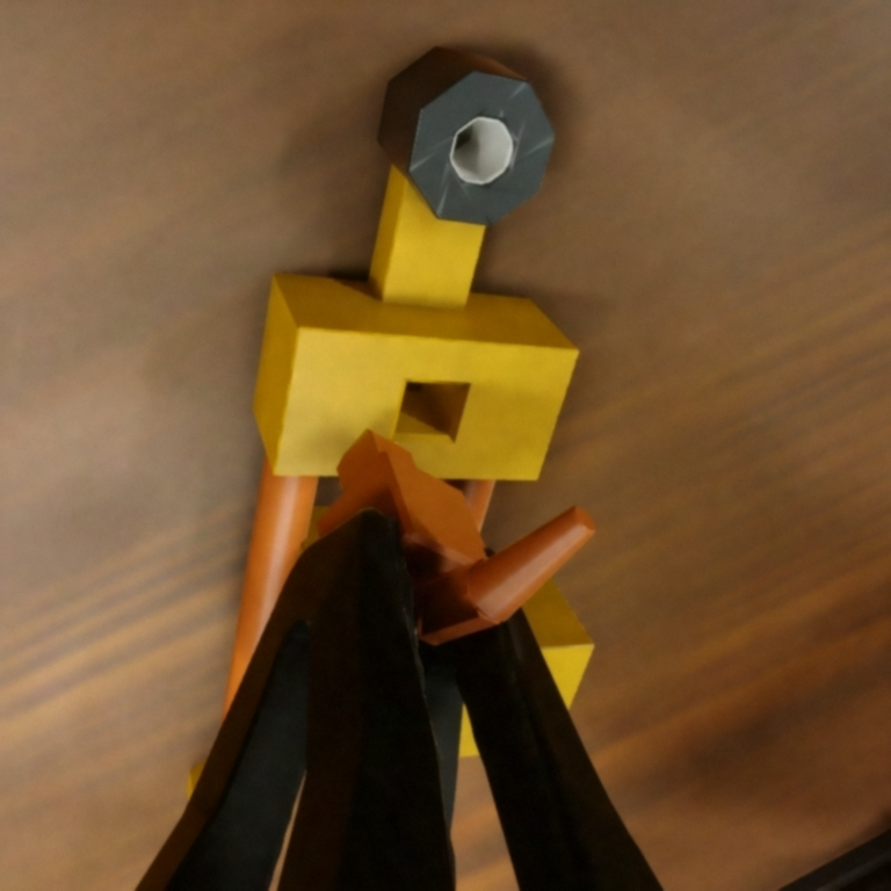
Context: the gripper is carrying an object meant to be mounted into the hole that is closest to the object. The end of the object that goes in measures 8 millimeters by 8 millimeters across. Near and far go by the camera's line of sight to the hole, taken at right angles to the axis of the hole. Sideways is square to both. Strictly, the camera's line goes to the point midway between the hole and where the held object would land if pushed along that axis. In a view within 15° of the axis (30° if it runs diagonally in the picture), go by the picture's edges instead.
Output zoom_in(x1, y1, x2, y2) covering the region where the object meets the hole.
zoom_in(170, 300, 500, 630)
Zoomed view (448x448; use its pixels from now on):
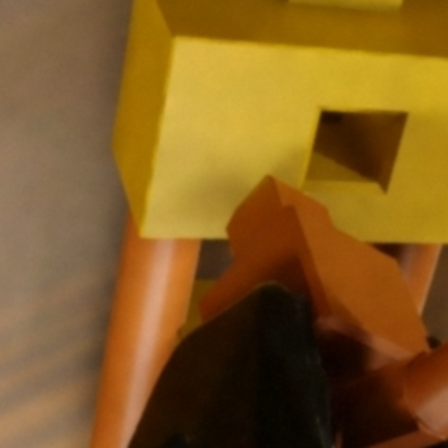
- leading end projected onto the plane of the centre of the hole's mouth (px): (262, 184)
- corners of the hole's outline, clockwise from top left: (320, 110), (402, 115), (382, 190), (302, 187)
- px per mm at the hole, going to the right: 9.1
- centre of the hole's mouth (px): (352, 151)
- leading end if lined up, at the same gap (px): (362, 168)
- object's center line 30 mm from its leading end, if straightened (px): (356, 379)
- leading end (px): (270, 201)
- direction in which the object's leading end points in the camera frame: [-0.26, -0.60, 0.76]
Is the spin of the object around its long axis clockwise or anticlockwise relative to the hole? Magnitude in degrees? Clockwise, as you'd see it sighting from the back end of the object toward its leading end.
clockwise, 26 deg
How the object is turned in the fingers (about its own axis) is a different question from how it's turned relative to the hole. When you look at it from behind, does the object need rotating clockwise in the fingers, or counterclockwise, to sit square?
counterclockwise
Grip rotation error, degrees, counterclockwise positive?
-6°
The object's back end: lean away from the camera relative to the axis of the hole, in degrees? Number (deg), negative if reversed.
3
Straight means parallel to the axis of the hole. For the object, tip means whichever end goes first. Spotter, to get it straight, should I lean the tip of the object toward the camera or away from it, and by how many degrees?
Away from the camera, 3°
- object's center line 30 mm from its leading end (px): (337, 402)
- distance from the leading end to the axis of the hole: 10.6 mm
